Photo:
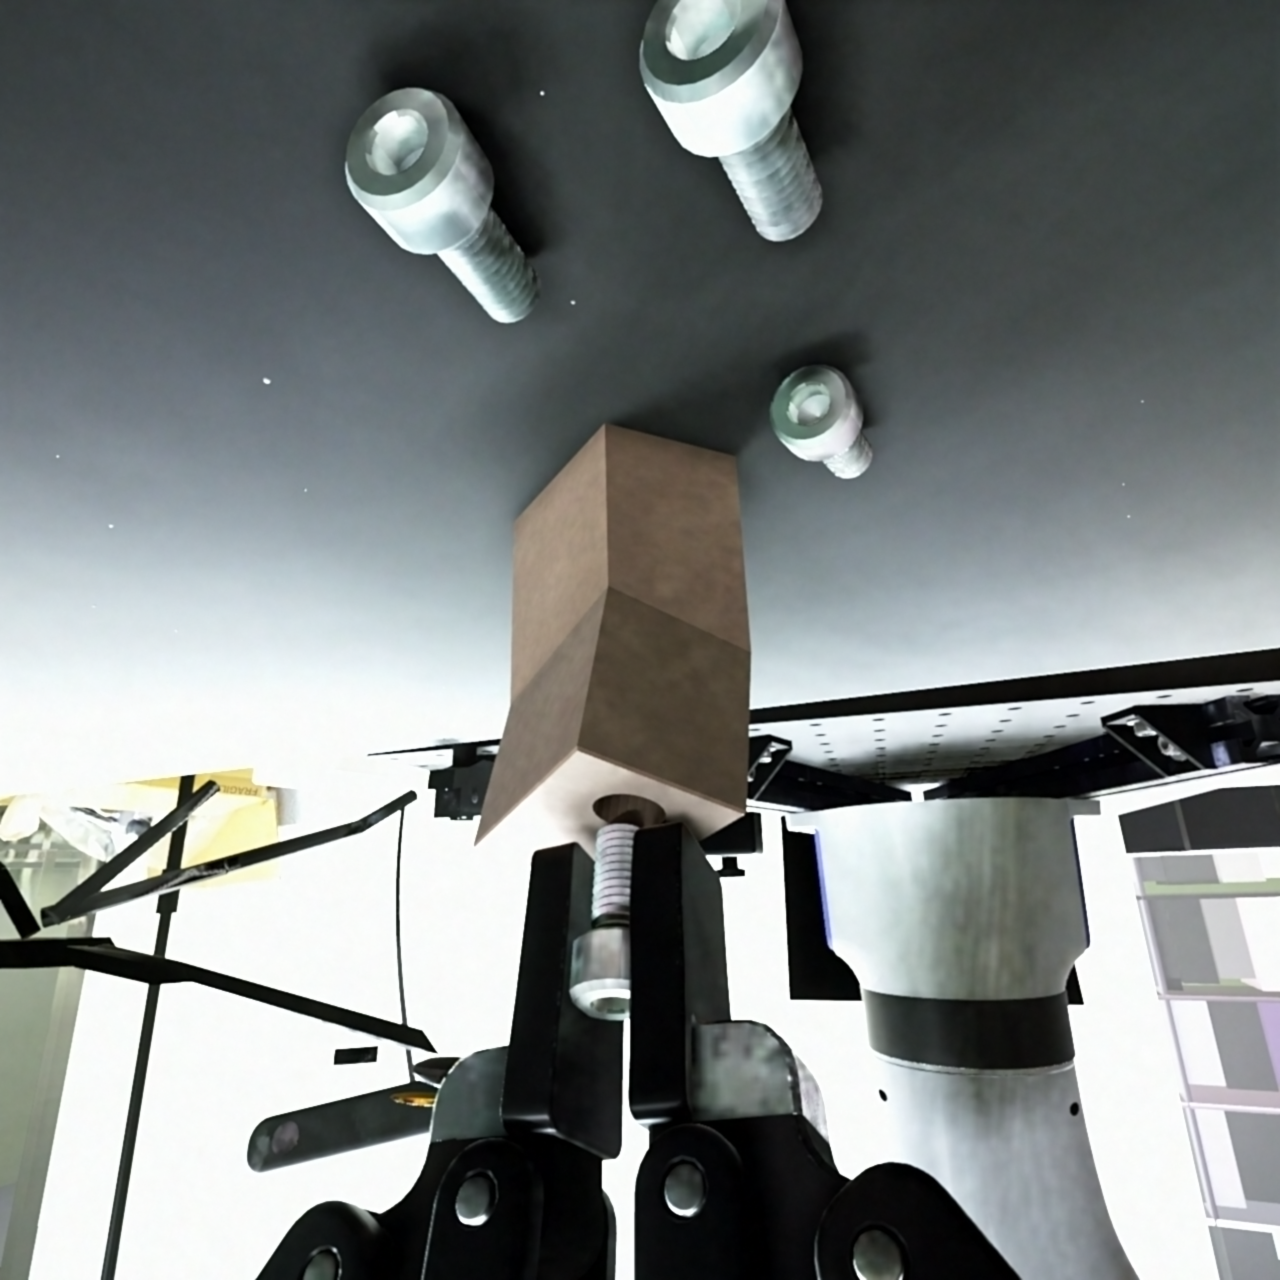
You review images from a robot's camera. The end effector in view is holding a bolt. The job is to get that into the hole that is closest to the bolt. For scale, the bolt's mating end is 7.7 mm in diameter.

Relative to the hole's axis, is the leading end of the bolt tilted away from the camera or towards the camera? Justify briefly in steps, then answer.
If it were straight, the bolt would be seen about 66° from end-on
It's seen about 60° from end-on
Its rear end leans 66 - 60 = 6° towards the camera, so its leading end points away from the camera
Final answer: Away
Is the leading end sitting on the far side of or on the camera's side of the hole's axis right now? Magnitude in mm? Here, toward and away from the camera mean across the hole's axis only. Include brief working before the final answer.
Leading end at [621, 837], hole at [629, 811]
Gap along the axis ≈ 1.0 mm
Pushed straight in, it lands at [622, 830]
Its miss has a component of 19.8 px away from the camera
Scale that way ≈ 2.9 px/mm
Offset = 19.8 / 2.9 = 6.8 mm
Final answer: Far side, 6.8 mm
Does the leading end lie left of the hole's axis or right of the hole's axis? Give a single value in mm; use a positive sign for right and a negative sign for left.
-0.6
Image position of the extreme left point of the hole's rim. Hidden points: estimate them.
[592, 806]
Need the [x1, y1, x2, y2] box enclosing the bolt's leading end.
[596, 823, 646, 849]
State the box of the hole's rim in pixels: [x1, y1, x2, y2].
[592, 793, 666, 828]
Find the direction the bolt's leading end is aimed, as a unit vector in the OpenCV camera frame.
[0.02, -0.71, 0.70]
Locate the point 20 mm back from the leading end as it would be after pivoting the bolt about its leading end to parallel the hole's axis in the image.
[602, 972]
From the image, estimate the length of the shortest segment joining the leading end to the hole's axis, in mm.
6.8 mm
